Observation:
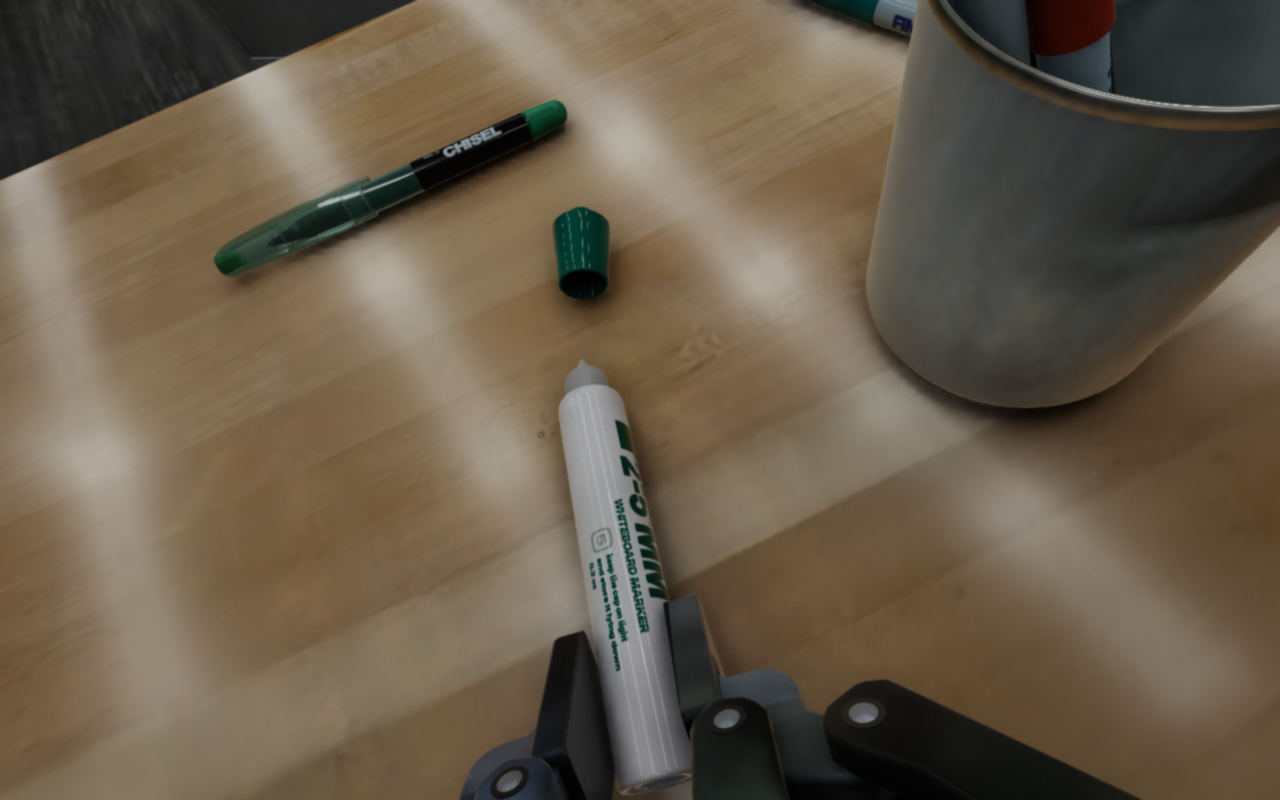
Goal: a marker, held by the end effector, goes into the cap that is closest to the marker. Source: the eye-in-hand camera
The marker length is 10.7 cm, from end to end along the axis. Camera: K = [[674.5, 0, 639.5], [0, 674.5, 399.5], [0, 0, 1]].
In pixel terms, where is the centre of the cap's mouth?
(583, 284)

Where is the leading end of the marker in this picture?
(581, 360)

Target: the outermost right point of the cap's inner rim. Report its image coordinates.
(606, 283)

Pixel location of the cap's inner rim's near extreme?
(583, 269)

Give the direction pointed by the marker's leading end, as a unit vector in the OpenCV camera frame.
[-0.20, -0.79, 0.59]

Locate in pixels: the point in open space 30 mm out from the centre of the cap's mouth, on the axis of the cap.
(587, 370)

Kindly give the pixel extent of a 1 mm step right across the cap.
3.3

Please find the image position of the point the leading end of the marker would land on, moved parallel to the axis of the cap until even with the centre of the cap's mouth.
(578, 285)

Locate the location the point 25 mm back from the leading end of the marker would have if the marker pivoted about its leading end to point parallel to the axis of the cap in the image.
(584, 441)

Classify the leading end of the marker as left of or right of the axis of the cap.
Left

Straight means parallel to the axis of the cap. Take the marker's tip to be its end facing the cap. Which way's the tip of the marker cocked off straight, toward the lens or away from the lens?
Away

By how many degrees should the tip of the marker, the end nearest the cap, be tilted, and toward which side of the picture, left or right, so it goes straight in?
7° to the right
